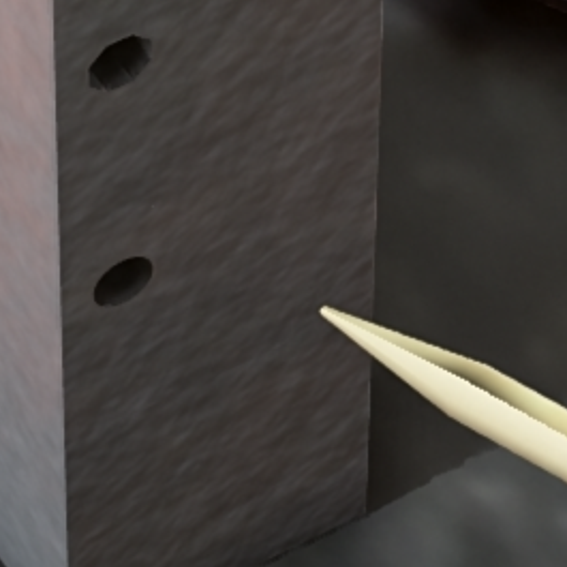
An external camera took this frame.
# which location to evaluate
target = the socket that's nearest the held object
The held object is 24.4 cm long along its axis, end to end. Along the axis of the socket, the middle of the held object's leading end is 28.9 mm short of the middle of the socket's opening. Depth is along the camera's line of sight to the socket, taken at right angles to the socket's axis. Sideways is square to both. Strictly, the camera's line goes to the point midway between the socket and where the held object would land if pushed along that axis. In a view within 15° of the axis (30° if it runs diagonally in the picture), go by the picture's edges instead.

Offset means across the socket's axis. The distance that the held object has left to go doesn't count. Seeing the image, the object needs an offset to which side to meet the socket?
The left
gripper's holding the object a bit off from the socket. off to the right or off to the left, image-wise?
to the right
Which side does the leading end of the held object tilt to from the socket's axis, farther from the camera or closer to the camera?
Farther
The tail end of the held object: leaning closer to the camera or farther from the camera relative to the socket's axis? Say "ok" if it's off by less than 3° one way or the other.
Closer
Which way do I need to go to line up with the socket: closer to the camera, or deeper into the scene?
Closer to the camera.
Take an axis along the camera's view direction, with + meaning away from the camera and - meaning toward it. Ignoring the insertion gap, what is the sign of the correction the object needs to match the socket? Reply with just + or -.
-
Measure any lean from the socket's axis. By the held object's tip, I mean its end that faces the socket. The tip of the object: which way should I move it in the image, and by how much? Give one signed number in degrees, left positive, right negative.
-19°
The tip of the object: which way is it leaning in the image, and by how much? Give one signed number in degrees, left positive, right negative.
19°
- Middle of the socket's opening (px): (120, 63)
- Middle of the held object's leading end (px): (323, 310)
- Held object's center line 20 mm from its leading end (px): (506, 412)
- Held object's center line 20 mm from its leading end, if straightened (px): (456, 486)
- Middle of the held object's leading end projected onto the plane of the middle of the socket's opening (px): (142, 69)
